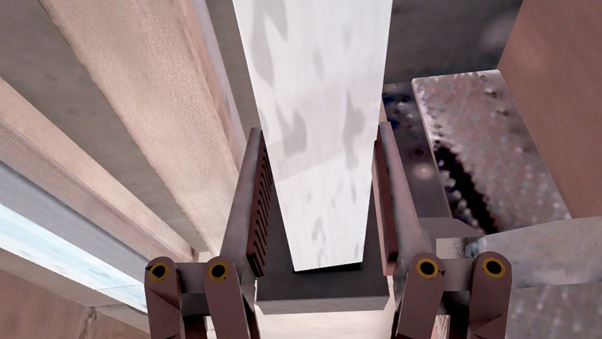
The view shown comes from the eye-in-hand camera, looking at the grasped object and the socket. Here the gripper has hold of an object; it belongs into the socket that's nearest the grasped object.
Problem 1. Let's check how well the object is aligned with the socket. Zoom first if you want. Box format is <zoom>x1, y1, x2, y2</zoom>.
<zoom>230, 49, 520, 339</zoom>
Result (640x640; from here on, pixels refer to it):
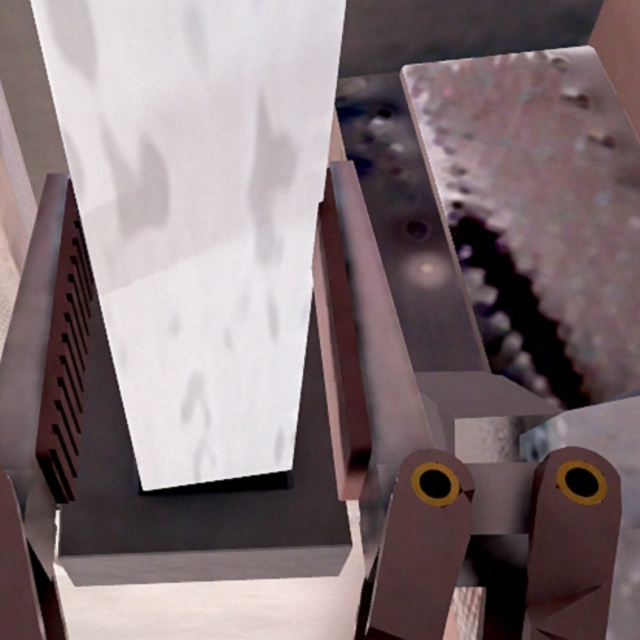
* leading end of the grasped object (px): (212, 448)
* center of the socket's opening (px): (211, 453)
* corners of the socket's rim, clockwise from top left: (133, 420), (285, 413), (294, 488), (134, 495)
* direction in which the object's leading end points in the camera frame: [0.08, 0.61, 0.79]
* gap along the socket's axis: 3.9 mm
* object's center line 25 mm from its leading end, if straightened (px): (211, 413)
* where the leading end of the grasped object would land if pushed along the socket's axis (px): (212, 453)
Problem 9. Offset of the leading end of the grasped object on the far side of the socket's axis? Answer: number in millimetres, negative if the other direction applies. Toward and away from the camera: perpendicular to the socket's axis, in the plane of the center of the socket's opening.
-0.1
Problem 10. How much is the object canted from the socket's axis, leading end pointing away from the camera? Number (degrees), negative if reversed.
-4
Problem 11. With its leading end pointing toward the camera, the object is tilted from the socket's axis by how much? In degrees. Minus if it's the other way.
4
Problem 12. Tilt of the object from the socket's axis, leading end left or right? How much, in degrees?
1° right
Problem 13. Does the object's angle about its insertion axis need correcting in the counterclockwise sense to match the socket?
No.
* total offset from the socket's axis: 0.2 mm
